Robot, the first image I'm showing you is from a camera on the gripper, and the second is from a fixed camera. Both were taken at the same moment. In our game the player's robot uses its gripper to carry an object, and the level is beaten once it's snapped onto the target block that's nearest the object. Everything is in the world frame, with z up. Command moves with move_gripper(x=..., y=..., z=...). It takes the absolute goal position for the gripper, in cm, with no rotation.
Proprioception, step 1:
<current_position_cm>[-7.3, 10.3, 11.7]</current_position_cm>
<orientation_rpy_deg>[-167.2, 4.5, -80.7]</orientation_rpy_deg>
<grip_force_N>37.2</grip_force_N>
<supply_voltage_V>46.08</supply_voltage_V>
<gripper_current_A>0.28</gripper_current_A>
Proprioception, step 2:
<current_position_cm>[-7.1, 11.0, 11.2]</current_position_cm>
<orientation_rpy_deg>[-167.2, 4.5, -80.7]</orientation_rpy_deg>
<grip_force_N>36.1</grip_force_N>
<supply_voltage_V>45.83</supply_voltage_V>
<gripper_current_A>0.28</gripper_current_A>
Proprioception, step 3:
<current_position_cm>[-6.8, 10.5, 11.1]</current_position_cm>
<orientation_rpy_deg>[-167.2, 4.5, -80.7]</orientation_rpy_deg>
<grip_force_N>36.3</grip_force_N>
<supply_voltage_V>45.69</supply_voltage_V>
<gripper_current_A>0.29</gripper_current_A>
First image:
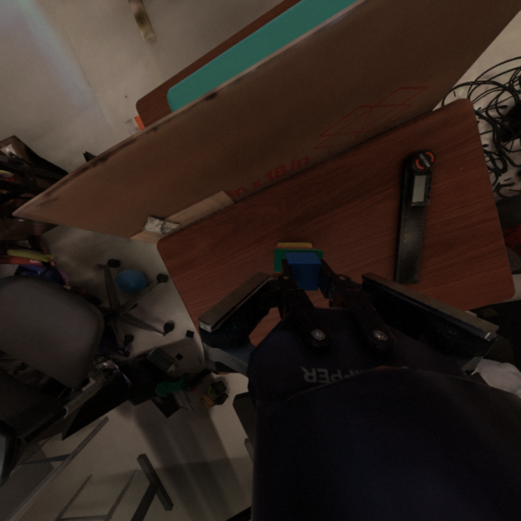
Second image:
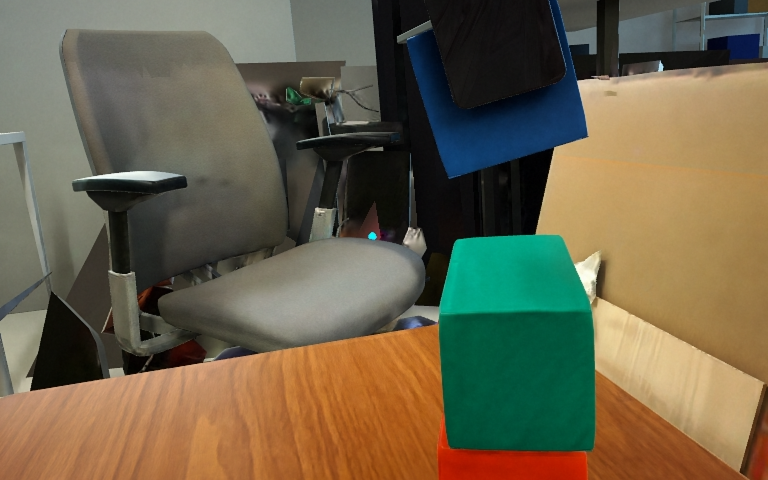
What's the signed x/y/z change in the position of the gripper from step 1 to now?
[0.5, 0.2, -0.6]

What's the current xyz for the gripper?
[-6.8, 10.5, 11.1]

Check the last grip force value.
36.3 N
